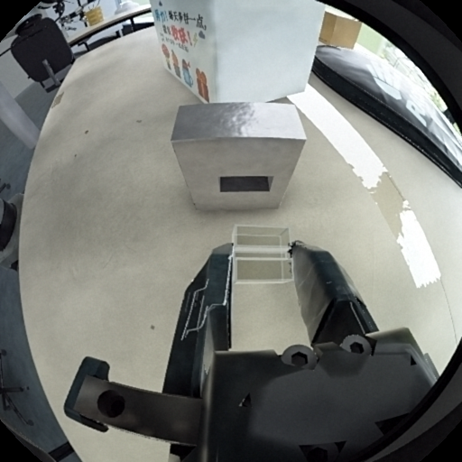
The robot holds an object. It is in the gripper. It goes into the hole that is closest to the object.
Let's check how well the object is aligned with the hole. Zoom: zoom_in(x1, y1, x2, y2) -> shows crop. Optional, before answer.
zoom_in(130, 140, 310, 320)
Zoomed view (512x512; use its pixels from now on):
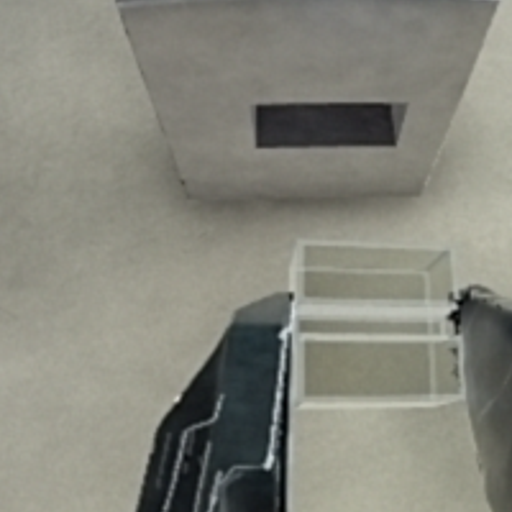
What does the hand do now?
Roll the object 6° counterclockwise, as seen from its rear end. Move the object 6.4 mm left and 4.1 mm to the near side. Then slide it straight in.
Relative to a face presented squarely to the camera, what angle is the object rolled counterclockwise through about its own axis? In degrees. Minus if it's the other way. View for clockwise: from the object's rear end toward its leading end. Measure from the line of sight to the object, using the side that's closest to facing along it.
-14
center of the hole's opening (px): (327, 126)
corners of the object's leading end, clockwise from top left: (297, 239), (454, 245), (428, 270), (288, 266)
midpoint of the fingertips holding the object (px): (372, 303)
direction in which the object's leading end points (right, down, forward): [0.00, -0.95, 0.32]
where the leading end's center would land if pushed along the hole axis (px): (359, 134)
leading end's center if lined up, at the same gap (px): (334, 250)
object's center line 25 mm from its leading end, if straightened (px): (376, 388)
